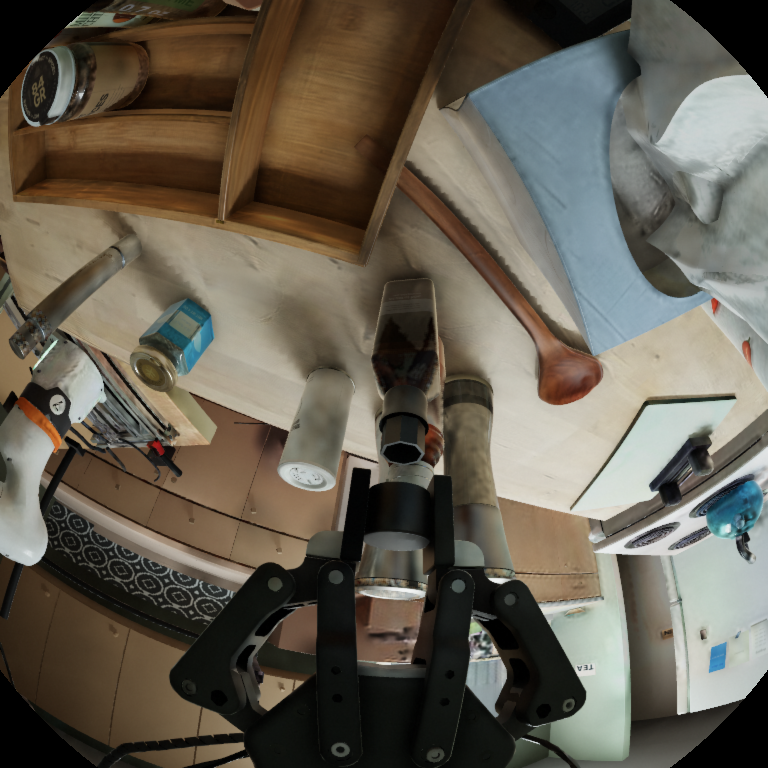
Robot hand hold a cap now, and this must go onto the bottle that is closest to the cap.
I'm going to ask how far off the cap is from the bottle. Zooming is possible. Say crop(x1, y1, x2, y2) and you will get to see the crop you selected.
crop(300, 340, 530, 570)
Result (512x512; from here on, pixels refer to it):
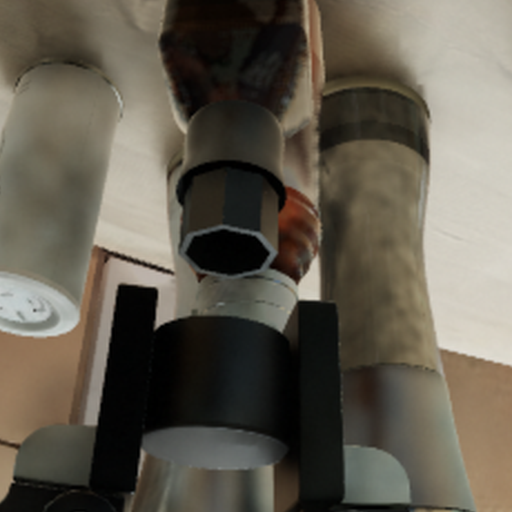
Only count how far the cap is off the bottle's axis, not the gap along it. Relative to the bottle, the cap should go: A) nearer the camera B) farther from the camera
B
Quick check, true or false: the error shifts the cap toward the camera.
True
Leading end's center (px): [220, 346]
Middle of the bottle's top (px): [227, 253]
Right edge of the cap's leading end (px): [291, 350]
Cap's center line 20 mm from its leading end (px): [212, 449]
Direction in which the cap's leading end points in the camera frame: [0.09, -0.72, 0.69]
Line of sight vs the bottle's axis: 57°
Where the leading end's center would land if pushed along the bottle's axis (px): [229, 222]
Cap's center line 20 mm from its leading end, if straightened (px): [212, 449]
